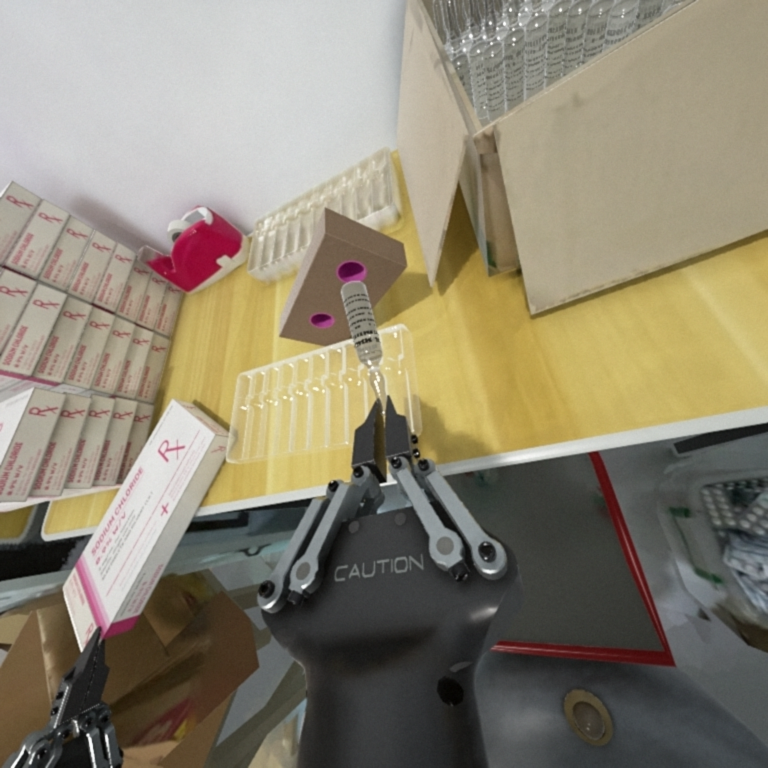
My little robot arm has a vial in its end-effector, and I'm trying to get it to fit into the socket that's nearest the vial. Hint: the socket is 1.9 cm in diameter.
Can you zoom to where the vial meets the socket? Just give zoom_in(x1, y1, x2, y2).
zoom_in(290, 230, 430, 370)
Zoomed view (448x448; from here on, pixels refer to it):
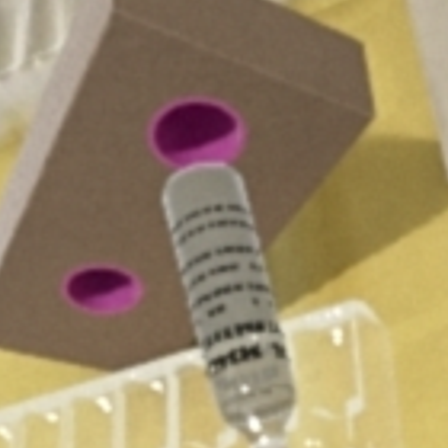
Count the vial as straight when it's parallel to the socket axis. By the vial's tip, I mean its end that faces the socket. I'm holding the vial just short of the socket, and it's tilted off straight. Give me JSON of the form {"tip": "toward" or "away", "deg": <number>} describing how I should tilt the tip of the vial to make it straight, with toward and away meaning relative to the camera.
{"tip": "away", "deg": 13}
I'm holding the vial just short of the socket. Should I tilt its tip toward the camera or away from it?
Away from the camera.
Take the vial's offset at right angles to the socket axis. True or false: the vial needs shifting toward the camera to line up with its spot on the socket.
True
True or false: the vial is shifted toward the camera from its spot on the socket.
False
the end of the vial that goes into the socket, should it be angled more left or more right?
right
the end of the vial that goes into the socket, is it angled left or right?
left
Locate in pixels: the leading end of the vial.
(200, 183)
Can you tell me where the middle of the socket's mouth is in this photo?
(197, 136)
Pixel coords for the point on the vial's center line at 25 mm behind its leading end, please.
(227, 287)
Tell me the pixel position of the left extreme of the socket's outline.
(153, 138)
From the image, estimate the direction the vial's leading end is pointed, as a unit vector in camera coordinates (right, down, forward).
[-0.25, -0.95, 0.17]
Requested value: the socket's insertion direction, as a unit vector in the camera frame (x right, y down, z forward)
[-0.10, -0.91, 0.39]
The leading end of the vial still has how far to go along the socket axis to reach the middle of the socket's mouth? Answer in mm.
8 mm
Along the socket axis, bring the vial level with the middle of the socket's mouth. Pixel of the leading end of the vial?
(199, 157)
